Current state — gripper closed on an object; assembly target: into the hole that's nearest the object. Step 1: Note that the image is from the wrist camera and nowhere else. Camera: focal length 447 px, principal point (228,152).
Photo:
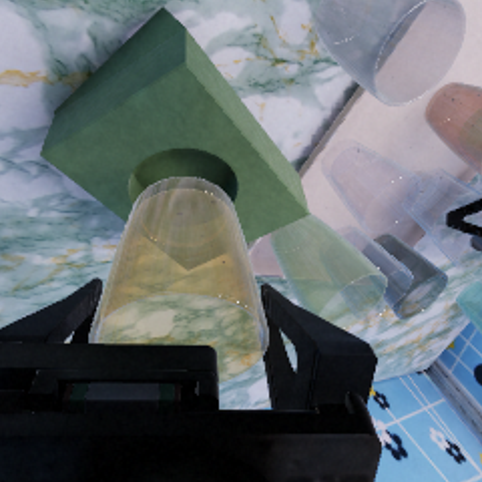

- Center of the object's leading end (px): (184,212)
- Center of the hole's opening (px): (183,190)
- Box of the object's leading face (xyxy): [134, 174, 232, 245]
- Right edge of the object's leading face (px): (232,212)
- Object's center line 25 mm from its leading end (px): (183,247)
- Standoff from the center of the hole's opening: 24.2 mm
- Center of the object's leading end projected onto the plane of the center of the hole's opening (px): (184,182)

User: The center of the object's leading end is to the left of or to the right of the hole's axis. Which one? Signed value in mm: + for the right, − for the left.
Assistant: 0.2

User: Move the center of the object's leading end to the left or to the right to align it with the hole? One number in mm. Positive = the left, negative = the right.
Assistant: 0.2

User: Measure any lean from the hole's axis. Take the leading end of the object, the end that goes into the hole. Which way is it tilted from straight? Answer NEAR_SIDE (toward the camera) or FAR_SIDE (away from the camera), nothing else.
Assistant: FAR_SIDE

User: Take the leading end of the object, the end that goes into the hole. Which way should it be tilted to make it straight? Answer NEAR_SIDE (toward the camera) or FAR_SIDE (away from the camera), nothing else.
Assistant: NEAR_SIDE

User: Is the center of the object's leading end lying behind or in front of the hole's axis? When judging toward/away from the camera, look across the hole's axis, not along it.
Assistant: In front
